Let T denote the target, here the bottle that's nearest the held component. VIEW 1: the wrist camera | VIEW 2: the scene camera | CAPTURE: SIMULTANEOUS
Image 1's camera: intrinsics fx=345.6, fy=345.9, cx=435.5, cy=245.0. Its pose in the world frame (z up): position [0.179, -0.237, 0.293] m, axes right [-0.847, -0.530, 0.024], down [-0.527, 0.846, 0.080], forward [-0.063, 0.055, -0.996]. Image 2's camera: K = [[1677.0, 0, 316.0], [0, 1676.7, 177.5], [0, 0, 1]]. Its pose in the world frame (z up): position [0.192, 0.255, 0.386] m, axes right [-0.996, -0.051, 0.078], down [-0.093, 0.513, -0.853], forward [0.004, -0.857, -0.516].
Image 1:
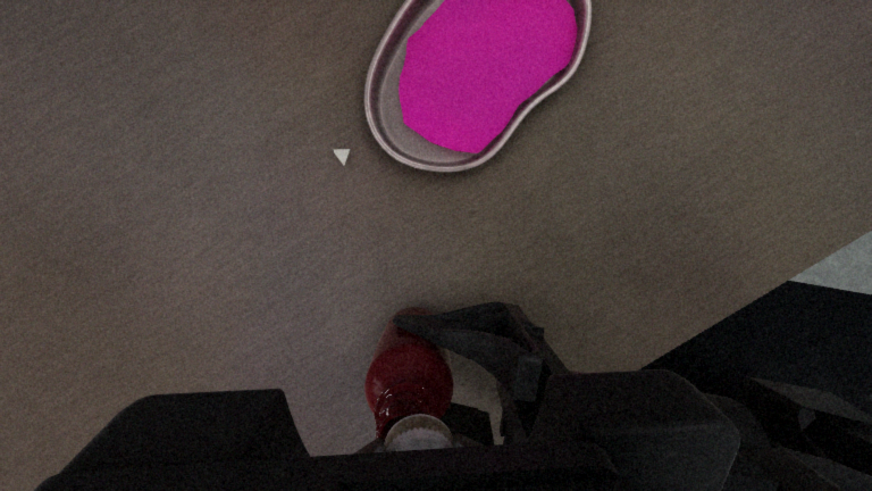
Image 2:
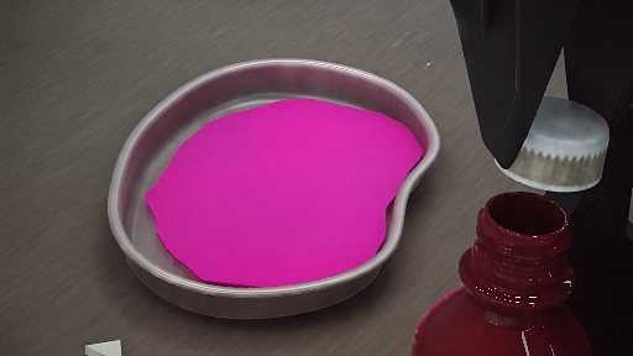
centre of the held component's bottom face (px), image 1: (418, 447)
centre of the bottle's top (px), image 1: (403, 437)
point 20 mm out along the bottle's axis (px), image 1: (400, 469)
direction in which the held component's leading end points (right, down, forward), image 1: [-0.09, -0.05, 0.99]
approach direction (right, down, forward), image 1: [-0.02, -0.08, 1.00]
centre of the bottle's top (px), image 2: (526, 213)
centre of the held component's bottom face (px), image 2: (547, 166)
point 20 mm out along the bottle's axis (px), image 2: (537, 152)
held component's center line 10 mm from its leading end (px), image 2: (554, 134)
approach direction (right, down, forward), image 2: [-0.08, 0.85, 0.52]
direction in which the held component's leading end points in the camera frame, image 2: [-0.12, 0.88, 0.47]
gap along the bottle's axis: 0.0120 m
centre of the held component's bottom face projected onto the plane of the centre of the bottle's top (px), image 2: (541, 202)
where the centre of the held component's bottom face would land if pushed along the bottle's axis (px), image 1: (419, 430)
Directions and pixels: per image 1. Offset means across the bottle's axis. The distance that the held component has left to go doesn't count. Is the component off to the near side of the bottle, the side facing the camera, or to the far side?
near
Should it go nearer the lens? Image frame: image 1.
No
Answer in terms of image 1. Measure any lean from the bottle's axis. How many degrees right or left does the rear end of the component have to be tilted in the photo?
3° left.
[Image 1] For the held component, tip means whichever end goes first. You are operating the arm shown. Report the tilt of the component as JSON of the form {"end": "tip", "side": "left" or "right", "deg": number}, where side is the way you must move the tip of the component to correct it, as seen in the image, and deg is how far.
{"end": "tip", "side": "right", "deg": 3}
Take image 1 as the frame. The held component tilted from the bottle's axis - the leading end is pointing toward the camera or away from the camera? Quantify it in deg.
2° away
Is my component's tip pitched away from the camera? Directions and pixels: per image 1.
Yes.
